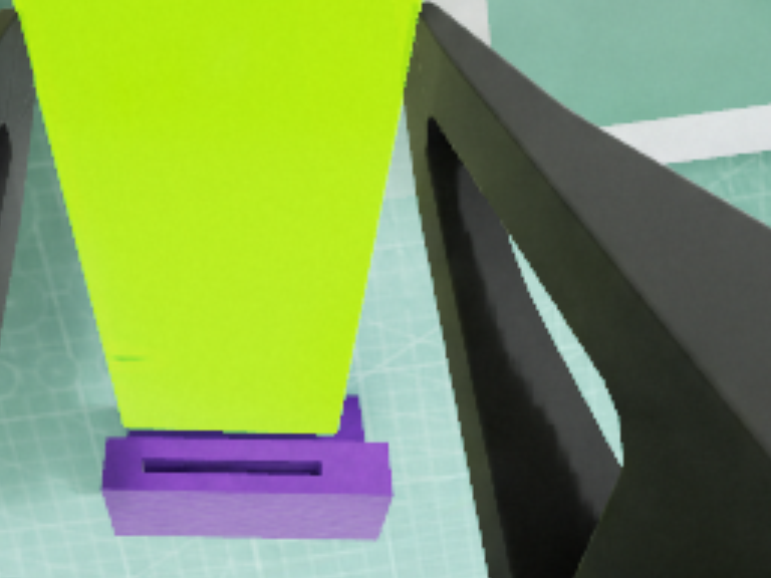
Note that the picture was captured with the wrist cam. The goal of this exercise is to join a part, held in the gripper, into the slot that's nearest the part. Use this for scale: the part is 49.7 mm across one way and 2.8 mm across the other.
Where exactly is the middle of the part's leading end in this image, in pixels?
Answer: (230, 425)

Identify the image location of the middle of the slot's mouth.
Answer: (231, 466)

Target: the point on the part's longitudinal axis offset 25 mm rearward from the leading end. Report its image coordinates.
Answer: (228, 384)

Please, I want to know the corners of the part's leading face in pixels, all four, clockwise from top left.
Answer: (126, 415), (334, 421), (335, 435), (125, 428)

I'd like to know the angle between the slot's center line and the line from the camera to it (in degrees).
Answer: 16

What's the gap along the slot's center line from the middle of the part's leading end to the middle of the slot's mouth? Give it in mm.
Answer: Unclear at this size: about 48 to 79 mm. A closer look would settle it.

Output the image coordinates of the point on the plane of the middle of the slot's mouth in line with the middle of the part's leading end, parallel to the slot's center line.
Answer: (231, 497)

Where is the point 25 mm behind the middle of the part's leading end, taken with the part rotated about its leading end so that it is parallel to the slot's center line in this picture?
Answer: (229, 382)

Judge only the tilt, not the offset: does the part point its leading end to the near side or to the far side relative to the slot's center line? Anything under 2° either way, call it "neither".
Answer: neither

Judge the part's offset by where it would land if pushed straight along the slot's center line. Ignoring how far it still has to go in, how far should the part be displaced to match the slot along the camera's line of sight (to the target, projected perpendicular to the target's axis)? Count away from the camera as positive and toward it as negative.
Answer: +7 mm

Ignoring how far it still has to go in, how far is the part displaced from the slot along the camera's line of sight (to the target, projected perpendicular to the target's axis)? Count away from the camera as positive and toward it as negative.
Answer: -7 mm

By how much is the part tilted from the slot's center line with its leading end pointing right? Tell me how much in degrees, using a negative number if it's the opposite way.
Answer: 0

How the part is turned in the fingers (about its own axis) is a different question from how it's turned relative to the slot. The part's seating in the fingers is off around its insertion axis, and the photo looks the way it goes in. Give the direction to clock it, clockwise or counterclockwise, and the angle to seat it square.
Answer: counterclockwise, 2°
